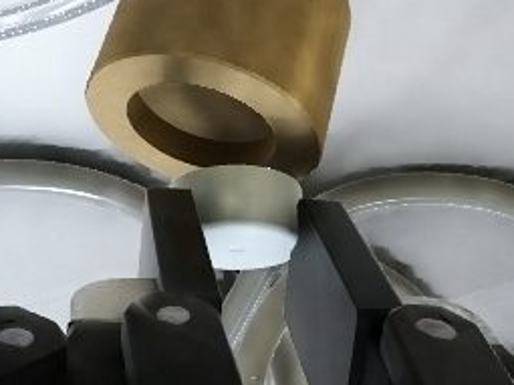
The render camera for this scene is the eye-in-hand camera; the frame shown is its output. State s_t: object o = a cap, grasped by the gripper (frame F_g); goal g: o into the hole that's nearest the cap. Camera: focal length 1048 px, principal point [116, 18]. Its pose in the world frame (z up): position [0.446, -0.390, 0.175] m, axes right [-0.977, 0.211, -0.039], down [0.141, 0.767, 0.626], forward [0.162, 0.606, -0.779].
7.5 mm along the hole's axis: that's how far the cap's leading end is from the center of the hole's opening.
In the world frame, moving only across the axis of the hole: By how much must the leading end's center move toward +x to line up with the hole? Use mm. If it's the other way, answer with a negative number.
6.7
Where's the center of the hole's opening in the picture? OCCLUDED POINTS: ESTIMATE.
[200, 128]
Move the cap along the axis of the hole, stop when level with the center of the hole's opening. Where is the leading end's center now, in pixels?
[245, 153]
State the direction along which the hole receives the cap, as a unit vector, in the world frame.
[-0.31, -0.18, -0.93]
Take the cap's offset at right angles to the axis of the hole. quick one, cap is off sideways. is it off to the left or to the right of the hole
to the right
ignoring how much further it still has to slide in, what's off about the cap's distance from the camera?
it's too far
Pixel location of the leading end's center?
[234, 191]
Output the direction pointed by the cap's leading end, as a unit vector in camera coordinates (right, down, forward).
[0.03, -0.85, 0.52]
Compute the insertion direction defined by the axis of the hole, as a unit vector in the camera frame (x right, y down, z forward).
[0.30, -0.77, 0.57]
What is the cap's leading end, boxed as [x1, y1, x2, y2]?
[169, 164, 301, 215]
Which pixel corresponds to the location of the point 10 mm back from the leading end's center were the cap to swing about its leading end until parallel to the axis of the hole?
[220, 244]
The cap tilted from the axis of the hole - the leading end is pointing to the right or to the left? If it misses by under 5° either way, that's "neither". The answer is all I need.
left
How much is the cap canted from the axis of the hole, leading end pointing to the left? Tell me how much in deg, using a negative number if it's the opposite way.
16
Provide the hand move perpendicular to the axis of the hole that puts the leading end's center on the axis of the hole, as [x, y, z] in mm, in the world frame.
[6.7, -6.0, -1.0]
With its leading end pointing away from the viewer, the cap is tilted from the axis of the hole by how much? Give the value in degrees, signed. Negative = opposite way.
-4
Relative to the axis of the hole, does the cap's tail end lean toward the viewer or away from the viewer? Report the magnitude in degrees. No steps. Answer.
away, 4°
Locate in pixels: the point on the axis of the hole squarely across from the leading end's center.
[188, 166]
